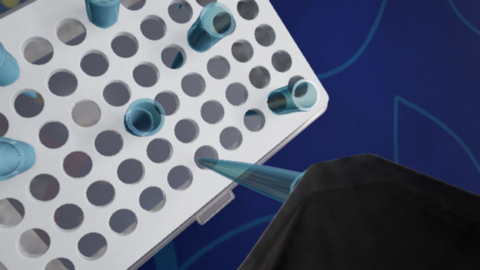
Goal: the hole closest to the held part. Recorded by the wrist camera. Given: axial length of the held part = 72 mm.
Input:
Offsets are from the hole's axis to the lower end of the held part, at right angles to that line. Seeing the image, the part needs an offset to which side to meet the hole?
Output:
The right

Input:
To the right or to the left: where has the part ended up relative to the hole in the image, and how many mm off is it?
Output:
To the left, 2.5 mm

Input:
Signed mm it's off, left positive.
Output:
2.5 mm

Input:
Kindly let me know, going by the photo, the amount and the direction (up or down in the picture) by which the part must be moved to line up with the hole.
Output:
Up, 0.8 mm

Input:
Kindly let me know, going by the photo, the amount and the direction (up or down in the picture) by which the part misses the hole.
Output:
Down, 0.8 mm

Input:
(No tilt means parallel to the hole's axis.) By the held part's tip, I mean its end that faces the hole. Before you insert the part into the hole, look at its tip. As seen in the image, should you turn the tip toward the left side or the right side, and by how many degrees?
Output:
The right side, 9.6 degrees

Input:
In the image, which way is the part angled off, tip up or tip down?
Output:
Tip up

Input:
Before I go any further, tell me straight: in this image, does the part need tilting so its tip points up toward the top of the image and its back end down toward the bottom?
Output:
No
